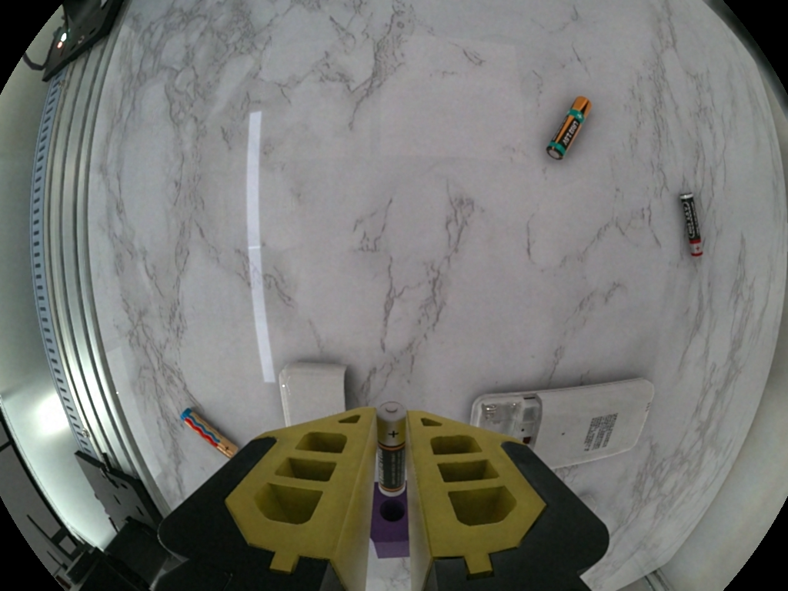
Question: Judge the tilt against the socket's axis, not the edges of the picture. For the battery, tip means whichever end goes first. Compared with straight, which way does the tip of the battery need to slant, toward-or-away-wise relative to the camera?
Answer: Away from the camera

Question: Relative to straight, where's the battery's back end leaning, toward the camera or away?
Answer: It's leaning away from the camera.

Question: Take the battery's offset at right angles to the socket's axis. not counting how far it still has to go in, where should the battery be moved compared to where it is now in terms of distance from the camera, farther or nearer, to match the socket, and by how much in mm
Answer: nearer, 3.4 mm

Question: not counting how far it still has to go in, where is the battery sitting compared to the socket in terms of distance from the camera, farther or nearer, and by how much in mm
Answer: farther, 3.4 mm

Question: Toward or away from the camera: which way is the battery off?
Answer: Away from the camera
